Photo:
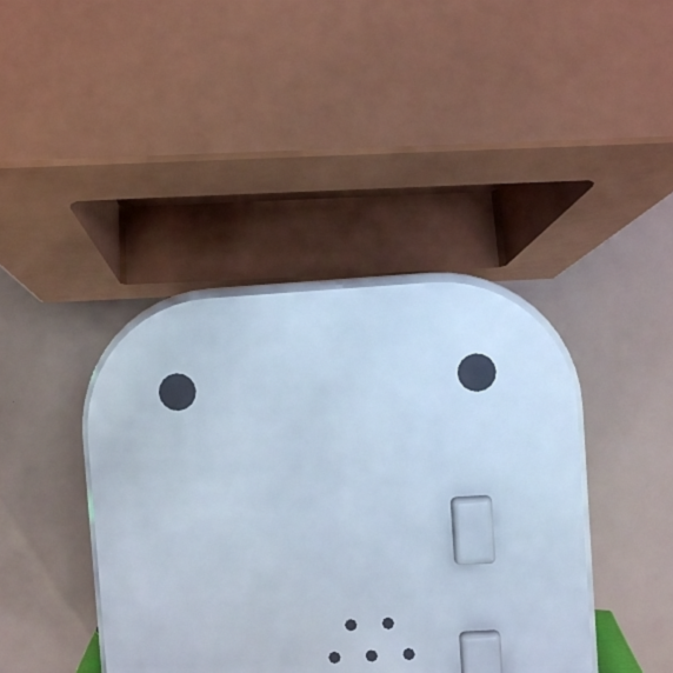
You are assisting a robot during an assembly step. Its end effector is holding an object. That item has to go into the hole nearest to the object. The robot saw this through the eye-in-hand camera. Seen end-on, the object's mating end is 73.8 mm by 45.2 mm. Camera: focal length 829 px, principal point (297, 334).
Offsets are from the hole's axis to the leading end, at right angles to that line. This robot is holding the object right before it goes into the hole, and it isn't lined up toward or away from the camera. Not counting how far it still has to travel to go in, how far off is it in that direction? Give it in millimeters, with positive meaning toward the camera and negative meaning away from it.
-3.6 mm

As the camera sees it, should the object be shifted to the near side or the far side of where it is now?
the near side

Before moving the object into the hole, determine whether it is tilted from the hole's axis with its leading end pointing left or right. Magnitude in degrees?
0 degrees

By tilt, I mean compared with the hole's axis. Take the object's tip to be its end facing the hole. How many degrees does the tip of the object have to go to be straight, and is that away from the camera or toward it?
13°, away from the camera

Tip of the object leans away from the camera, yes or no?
No

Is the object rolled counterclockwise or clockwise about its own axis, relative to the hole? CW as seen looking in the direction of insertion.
Counterclockwise

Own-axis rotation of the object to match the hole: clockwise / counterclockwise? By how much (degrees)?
Clockwise, 7 degrees

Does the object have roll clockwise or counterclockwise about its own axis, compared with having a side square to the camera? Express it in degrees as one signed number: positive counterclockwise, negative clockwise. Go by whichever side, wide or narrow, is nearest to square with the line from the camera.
+1

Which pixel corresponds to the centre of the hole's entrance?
(324, 240)

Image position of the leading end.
(322, 283)

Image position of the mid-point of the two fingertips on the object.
(348, 637)

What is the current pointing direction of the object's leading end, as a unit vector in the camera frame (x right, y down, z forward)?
[-0.07, -1.00, -0.04]

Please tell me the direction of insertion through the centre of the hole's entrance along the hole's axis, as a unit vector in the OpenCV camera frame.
[-0.06, -0.98, 0.18]

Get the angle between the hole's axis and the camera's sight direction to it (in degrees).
73 degrees

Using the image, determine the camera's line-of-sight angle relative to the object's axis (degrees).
89 degrees

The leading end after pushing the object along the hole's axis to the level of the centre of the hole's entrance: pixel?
(319, 246)
